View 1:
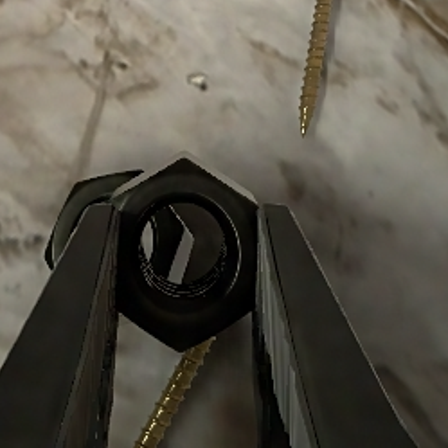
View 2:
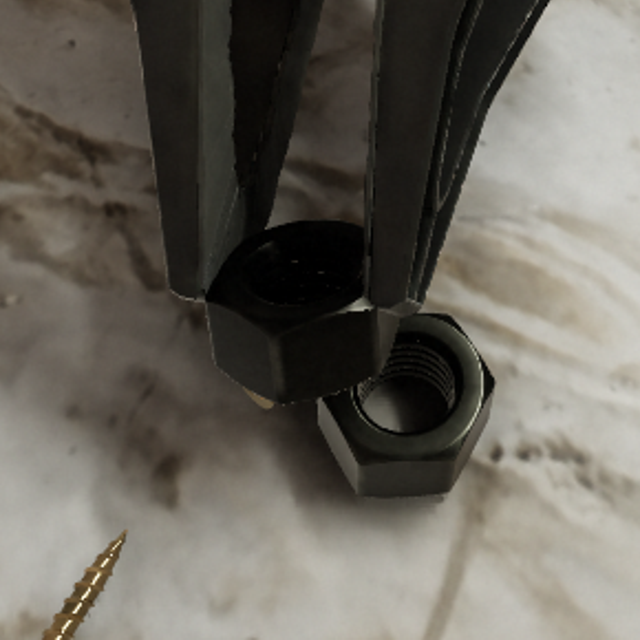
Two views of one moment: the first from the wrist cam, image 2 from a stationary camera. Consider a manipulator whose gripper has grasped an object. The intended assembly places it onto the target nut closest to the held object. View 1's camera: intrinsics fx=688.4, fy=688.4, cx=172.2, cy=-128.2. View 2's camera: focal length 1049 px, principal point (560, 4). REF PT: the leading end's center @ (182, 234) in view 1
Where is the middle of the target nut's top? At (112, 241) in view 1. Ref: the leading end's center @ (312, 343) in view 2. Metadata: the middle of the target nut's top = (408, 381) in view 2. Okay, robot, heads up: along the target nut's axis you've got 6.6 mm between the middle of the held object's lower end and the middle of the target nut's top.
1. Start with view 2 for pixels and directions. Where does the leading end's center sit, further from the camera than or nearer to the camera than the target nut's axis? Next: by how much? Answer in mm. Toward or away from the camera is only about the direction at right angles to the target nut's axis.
Further, 3 mm

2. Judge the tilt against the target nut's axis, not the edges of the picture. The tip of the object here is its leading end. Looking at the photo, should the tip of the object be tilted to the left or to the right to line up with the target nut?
To the left.

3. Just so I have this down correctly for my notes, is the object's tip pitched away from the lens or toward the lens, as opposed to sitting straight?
Toward

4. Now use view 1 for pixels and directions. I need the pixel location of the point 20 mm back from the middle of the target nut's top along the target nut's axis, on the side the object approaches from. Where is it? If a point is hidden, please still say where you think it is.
(78, 216)

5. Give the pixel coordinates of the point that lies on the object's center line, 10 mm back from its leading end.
(182, 250)

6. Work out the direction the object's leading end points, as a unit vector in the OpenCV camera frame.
[0.02, 0.28, 0.96]

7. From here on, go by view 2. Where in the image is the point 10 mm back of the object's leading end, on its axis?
(305, 278)

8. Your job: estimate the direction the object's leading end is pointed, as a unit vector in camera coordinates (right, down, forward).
[0.00, 0.93, 0.38]

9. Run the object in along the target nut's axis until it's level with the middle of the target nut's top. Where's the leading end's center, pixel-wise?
(313, 368)

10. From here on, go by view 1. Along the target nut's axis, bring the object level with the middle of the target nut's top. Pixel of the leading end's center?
(189, 241)
